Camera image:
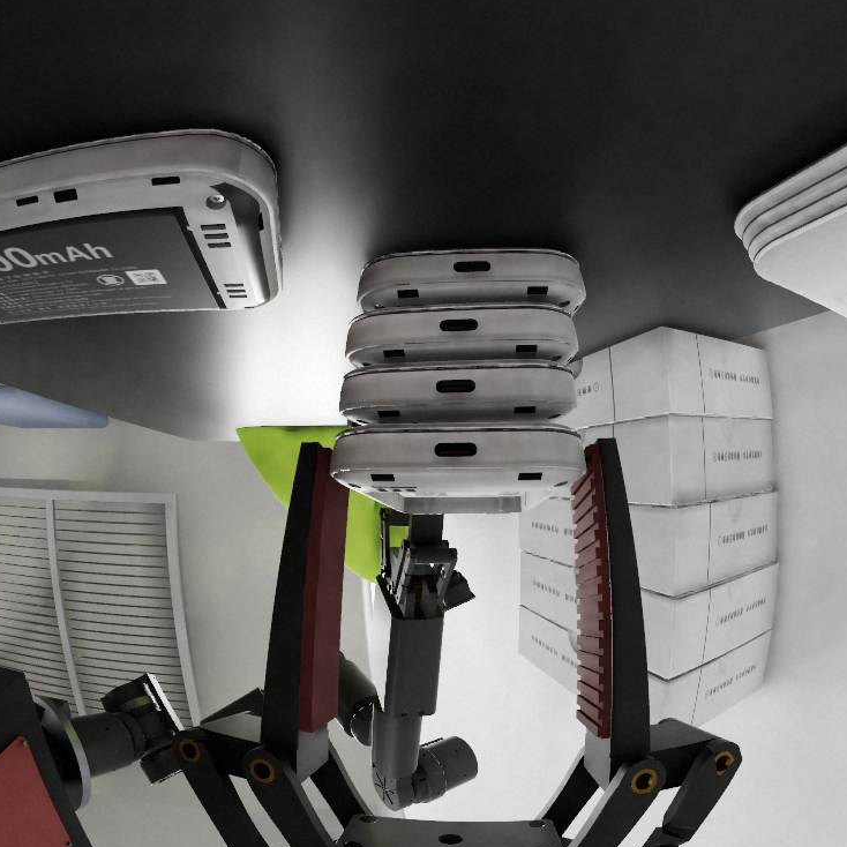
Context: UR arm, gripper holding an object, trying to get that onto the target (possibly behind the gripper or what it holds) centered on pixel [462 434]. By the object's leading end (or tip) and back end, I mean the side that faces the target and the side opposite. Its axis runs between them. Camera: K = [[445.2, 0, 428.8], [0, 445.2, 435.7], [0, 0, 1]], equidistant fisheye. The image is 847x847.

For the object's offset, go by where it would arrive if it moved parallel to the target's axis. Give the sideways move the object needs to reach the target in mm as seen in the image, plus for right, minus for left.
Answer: +1 mm
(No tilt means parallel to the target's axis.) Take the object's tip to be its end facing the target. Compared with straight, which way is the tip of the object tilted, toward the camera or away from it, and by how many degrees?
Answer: Away from the camera, 10°
